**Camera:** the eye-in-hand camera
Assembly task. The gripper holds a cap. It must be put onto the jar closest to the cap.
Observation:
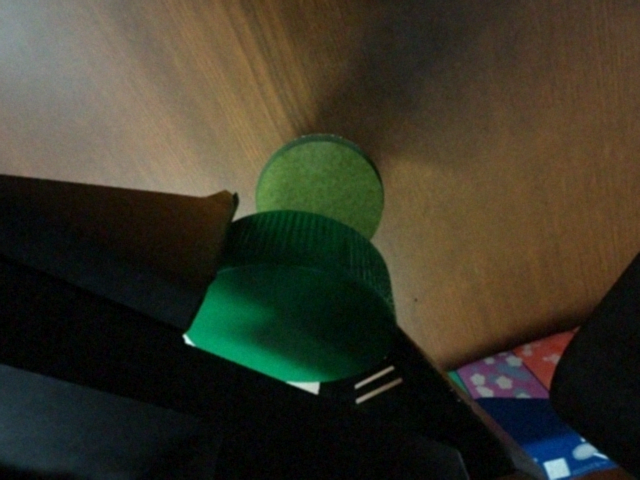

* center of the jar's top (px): [320, 208]
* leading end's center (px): [295, 286]
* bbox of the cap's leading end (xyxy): [202, 209, 389, 335]
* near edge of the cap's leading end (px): [295, 209]
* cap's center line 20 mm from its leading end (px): [287, 337]
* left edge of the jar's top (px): [256, 204]
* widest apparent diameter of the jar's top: 127 px
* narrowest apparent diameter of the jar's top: 123 px
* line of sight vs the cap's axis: 50°
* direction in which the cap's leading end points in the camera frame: [0.05, -0.64, 0.77]

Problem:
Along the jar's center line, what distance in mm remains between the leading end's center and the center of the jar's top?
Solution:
Can't tell exactly from nearly end-on: about 34 to 47 mm. A side view would settle it.
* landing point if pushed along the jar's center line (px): [301, 248]
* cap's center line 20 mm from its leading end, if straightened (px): [290, 322]

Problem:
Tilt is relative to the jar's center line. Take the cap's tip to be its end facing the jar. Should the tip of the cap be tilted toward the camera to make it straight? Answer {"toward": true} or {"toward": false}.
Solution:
{"toward": false}

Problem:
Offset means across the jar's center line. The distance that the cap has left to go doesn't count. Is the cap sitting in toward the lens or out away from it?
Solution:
out

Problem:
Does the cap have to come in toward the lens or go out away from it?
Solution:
in
